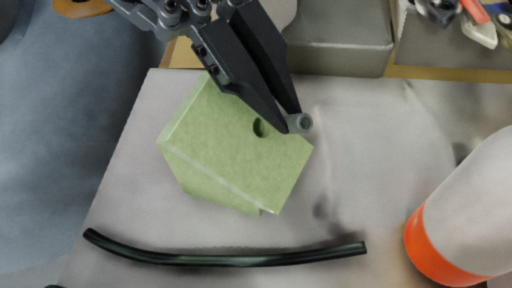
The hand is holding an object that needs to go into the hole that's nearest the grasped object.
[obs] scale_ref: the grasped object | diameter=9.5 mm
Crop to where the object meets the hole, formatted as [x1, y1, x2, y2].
[240, 80, 340, 180]
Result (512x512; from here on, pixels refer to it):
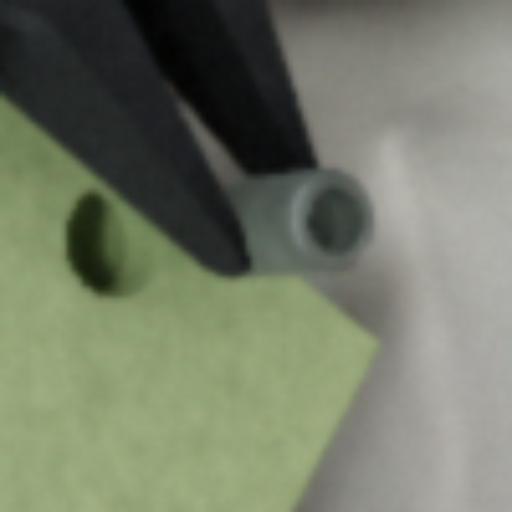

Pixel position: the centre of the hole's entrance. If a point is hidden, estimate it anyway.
[116, 240]

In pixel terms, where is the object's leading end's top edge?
[239, 178]

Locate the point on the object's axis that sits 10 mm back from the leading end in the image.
[305, 223]

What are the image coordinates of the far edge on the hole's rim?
[166, 236]

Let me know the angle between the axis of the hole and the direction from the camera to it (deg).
28.9 degrees

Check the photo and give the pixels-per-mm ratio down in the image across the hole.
9.5

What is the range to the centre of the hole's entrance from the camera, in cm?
17.7 cm

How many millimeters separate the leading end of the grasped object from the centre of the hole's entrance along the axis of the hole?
19 mm

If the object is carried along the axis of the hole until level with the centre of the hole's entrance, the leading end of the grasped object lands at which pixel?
[147, 237]

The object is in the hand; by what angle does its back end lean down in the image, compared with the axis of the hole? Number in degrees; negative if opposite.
0.6

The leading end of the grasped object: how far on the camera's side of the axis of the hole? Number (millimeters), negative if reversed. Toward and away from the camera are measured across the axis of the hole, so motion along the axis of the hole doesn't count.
-4

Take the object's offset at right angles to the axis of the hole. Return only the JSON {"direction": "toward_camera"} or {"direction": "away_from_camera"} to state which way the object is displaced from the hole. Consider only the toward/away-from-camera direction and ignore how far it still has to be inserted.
{"direction": "away_from_camera"}
